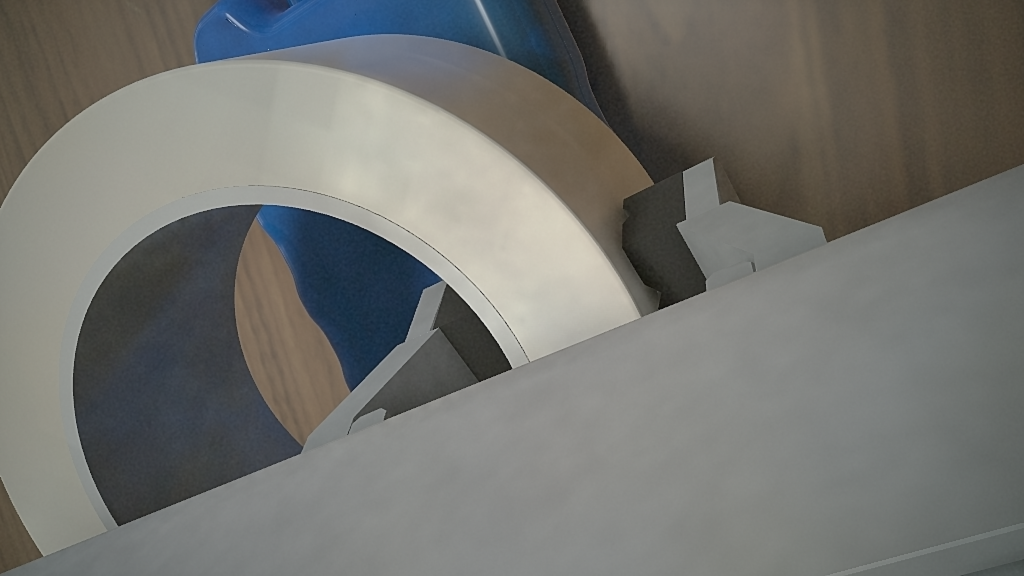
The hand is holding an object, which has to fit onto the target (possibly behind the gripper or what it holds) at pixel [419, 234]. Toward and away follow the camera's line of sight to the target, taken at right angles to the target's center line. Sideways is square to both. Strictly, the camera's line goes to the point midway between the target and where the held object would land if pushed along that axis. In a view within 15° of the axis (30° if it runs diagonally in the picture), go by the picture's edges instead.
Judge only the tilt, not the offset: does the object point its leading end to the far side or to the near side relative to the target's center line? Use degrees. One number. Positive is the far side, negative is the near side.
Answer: 9
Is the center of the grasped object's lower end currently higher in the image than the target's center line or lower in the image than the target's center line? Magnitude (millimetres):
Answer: 16 mm lower
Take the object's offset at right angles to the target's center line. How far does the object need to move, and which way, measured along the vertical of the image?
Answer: 16 mm toward the top
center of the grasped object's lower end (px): (408, 333)
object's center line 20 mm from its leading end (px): (369, 374)
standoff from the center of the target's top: 22 mm
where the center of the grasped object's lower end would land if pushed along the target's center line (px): (456, 295)
